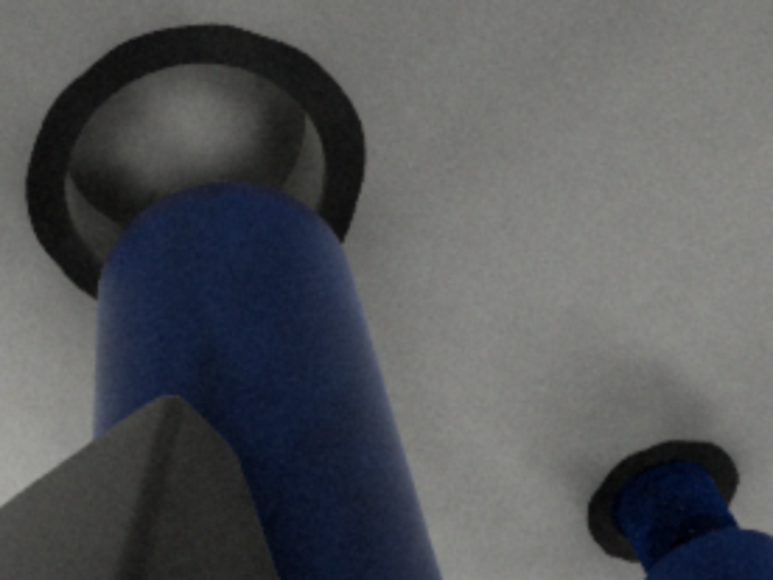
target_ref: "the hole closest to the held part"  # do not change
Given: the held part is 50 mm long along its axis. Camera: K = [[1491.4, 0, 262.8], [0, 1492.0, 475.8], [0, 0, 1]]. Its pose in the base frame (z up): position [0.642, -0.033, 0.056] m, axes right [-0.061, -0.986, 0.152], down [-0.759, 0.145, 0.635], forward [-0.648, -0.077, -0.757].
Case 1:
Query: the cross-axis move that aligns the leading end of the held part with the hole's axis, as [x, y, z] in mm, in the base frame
[3.2, 0.5, 0.0]
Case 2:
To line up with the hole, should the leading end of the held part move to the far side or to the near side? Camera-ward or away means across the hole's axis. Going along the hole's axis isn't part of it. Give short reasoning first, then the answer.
Leading end at [226, 299], hole at [197, 187]
Gap along the axis ≈ 8.6 mm
Pushed straight in, it lands at [208, 229]
Its miss has a component of 43.0 px to the far side
Scale that way ≈ 13.31 px/mm
Offset = 43.0 / 13.31 = 3.2 mm
Answer: Near side
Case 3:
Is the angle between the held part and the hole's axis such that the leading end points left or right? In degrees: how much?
3 deg right
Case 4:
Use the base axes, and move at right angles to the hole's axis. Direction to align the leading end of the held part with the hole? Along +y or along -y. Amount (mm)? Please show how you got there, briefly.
Move right ≈ -0.1 mm, along [0.12, -0.99, 0.00]
Move to the far side ≈ -3.2 mm, along [-0.99, -0.12, 0.00]
y: -0.1 × -0.99 + -3.2 × -0.12 = 0.5 mm
Answer: 0.5 mm +y
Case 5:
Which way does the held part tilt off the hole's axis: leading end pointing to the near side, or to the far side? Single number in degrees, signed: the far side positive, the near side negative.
7
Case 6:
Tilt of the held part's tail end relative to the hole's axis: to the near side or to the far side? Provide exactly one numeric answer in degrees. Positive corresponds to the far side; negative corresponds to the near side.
-7
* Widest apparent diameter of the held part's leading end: 256 px
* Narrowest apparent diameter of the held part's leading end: 230 px
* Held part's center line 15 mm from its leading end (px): [242, 426]
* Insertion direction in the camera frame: [-0.15, -0.63, 0.76]
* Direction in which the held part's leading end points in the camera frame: [-0.08, -0.55, 0.83]
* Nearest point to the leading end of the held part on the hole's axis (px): [214, 256]
